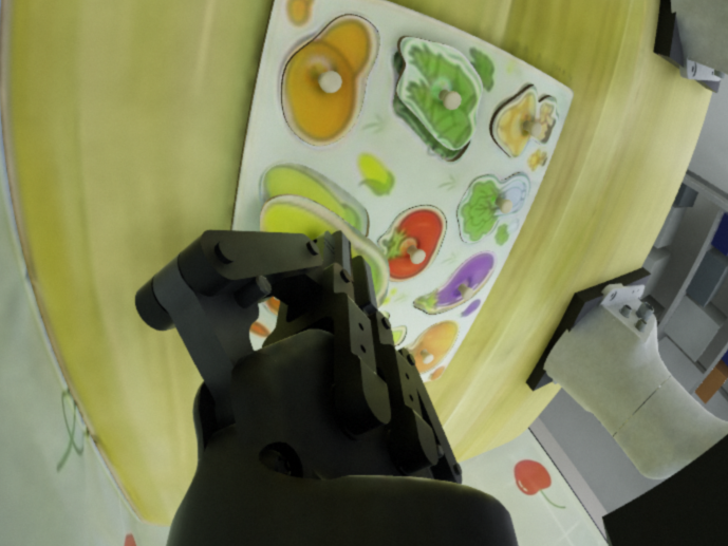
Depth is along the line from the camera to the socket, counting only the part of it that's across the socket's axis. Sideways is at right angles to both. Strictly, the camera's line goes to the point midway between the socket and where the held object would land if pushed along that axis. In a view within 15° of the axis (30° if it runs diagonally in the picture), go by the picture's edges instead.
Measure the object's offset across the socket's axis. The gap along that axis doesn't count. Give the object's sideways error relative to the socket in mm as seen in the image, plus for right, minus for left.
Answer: -8 mm

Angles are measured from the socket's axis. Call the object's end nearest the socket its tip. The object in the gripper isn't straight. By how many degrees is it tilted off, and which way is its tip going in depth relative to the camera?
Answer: 13°, tip away from the camera

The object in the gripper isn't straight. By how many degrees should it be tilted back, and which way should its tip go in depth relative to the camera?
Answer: 13°, tip toward the camera
